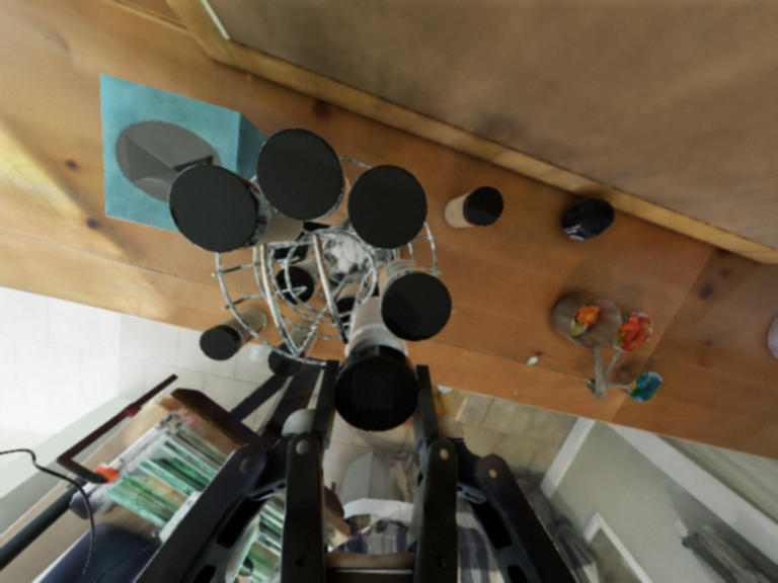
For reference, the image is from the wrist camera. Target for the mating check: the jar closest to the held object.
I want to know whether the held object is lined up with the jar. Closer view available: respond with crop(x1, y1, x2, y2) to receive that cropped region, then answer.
crop(290, 300, 430, 440)
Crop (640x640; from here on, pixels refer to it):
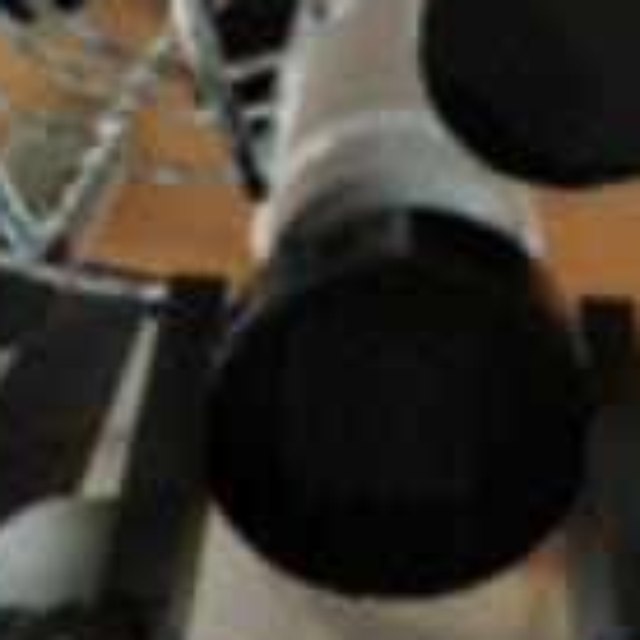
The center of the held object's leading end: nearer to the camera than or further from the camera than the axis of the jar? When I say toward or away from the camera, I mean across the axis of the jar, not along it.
Nearer
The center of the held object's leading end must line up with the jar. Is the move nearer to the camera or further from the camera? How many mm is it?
2 mm further
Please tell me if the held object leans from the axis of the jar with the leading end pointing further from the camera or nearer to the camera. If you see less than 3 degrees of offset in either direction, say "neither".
neither
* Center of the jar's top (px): (398, 291)
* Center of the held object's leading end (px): (399, 371)
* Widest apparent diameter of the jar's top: 287 px
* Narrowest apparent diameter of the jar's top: 253 px
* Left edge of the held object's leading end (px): (215, 378)
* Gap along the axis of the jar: 21 mm
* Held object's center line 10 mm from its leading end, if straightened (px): (400, 425)
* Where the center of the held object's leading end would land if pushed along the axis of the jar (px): (397, 280)
